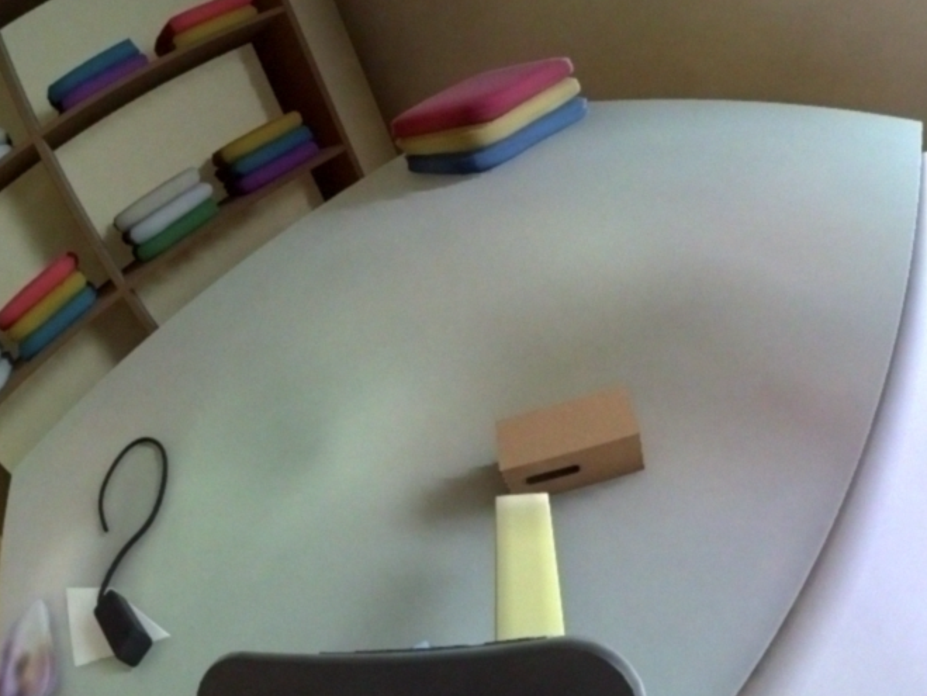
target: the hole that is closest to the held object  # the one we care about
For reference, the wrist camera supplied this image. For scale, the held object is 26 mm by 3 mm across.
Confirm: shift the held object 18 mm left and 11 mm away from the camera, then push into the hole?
Not yet. That move goes the wrong way. Tilt the held object's back end 12° away from the camera, pivoting on its leading end. Twist it 13° counterclockwise, as seen from its back end. Shift the held object 18 mm right and 11 mm away from the camera. Then slide it straight in.
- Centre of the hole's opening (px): (552, 475)
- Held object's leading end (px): (521, 496)
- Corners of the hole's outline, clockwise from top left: (523, 478), (578, 463), (581, 471), (527, 485)
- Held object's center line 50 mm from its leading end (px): (526, 574)
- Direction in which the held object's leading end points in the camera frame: [0.03, -0.44, 0.90]
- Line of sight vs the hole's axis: 52°
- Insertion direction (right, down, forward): [-0.03, -0.61, 0.79]
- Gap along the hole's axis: 19 mm
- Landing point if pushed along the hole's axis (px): (517, 467)
